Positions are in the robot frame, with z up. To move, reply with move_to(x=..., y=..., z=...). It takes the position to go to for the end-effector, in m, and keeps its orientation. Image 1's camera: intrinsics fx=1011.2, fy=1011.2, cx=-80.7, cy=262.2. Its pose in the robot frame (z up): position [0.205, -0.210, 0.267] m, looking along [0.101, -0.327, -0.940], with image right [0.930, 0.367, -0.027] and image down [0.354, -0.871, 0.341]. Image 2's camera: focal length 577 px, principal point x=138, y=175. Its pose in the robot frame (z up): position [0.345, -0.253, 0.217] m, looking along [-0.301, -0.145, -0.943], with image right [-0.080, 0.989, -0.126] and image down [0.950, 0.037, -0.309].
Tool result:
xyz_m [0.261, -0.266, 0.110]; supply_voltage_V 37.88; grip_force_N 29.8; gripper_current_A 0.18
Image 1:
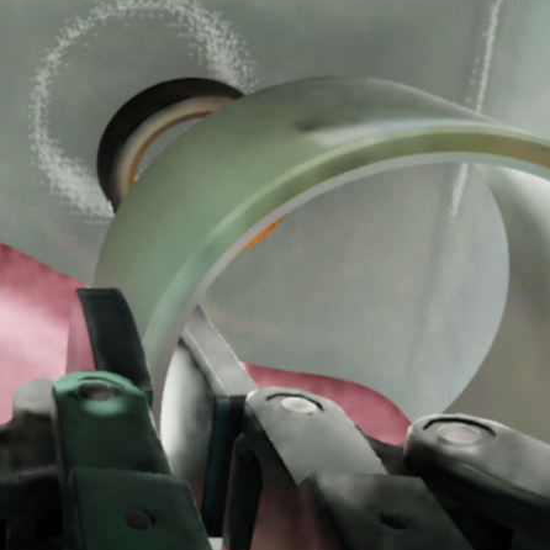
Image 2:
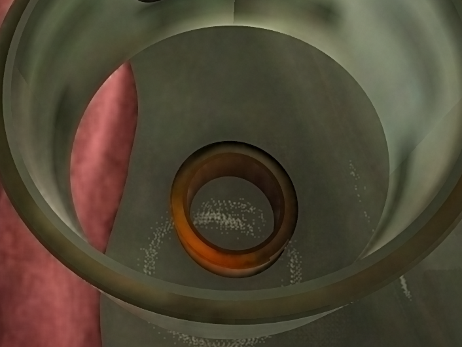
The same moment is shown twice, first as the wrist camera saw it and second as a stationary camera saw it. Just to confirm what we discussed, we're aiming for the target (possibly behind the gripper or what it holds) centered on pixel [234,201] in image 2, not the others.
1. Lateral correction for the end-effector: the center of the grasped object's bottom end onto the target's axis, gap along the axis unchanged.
move_to(x=0.253, y=-0.262, z=0.110)
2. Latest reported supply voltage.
37.88 V
